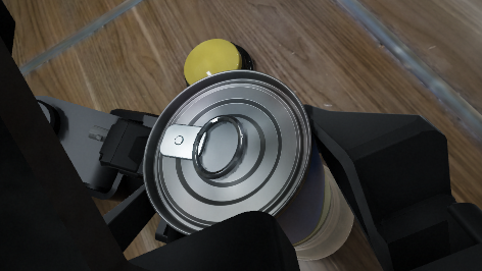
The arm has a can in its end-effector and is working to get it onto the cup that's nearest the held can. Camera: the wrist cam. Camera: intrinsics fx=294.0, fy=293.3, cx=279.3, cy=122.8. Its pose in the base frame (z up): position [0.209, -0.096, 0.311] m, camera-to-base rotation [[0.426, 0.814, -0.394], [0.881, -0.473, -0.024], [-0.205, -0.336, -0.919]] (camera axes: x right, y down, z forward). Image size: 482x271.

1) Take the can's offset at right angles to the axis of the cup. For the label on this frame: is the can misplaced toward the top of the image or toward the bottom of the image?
Top

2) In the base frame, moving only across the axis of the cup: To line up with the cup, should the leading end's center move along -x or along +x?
+x

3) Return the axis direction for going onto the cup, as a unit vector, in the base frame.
[0.00, 0.00, -1.00]

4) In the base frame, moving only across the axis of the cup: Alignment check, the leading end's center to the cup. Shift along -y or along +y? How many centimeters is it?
+y, 0.12 cm

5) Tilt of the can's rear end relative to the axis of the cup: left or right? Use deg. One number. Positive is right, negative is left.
-1

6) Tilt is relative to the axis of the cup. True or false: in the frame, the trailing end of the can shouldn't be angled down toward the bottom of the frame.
False

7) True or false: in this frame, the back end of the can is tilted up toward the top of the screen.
True

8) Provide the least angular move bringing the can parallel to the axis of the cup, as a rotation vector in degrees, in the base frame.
[1, 5, 0]

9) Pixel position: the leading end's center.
x=283, y=196

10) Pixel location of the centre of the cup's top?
x=288, y=199

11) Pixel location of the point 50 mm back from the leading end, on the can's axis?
x=262, y=178

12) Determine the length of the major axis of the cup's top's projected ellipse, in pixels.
88 px

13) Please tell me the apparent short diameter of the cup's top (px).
83 px

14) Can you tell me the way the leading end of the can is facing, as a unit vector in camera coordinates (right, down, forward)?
[0.23, 0.41, 0.88]

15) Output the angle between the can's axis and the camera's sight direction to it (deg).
16°

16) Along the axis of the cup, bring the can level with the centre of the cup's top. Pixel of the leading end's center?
x=285, y=197

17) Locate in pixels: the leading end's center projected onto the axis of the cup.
x=286, y=198

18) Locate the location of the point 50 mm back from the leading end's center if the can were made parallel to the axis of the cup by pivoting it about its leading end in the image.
x=264, y=185

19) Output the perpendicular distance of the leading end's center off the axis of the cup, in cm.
0.28 cm
